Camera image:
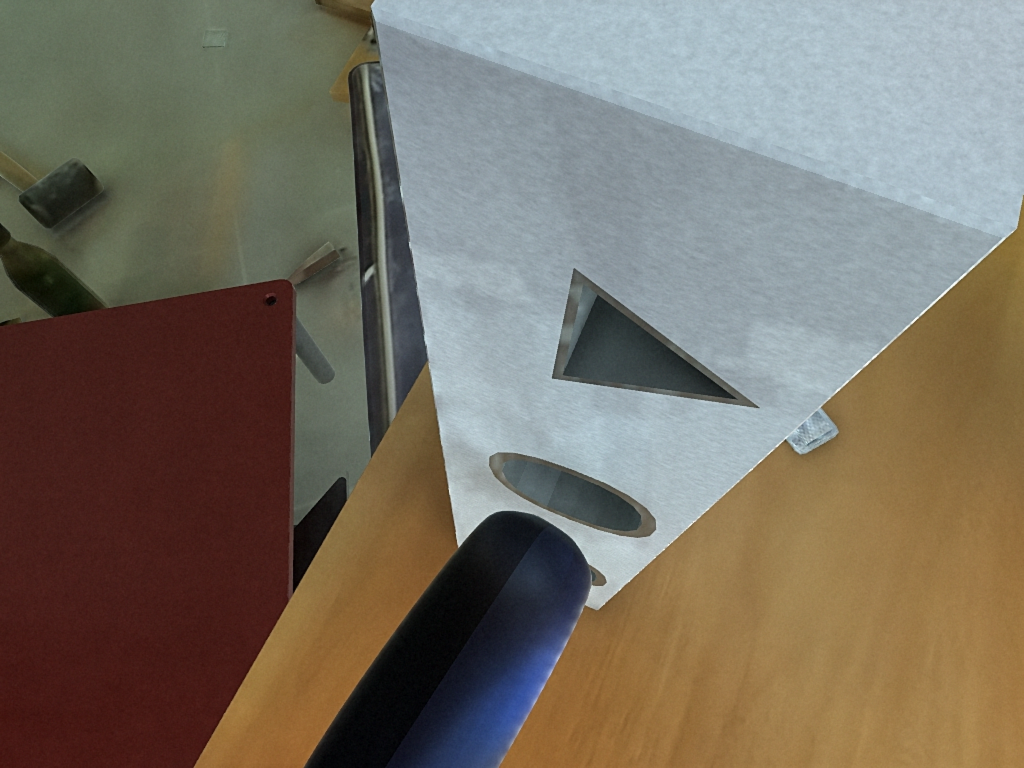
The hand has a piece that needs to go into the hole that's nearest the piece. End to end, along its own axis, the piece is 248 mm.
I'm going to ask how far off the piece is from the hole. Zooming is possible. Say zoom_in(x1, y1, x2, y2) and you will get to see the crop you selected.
zoom_in(300, 238, 830, 768)
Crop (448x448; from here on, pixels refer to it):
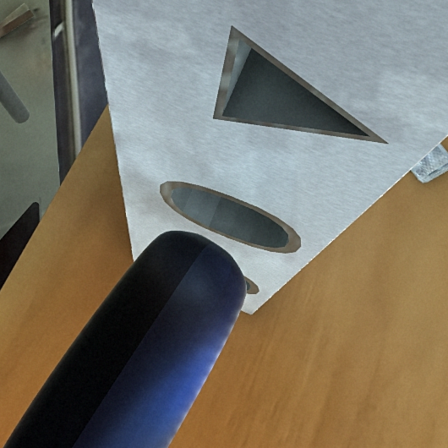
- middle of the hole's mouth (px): (228, 218)
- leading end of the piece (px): (213, 246)
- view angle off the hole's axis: 74.1°
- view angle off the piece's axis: 78.9°
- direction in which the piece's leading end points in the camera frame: [0.54, -0.78, 0.31]
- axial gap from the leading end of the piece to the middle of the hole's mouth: 9.8 mm
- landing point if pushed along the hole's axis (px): (226, 212)
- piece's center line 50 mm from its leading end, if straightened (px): (133, 445)

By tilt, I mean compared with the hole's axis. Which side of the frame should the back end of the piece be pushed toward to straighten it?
Right

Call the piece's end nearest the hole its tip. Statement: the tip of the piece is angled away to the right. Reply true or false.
true

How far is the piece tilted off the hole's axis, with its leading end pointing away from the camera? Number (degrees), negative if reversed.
-1.9

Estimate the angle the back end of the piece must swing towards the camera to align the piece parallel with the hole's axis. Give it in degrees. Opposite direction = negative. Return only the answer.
+1.9

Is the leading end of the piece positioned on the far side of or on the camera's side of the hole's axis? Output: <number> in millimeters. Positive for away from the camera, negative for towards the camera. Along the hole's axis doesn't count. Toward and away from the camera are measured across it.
-4.9

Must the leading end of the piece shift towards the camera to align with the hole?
no
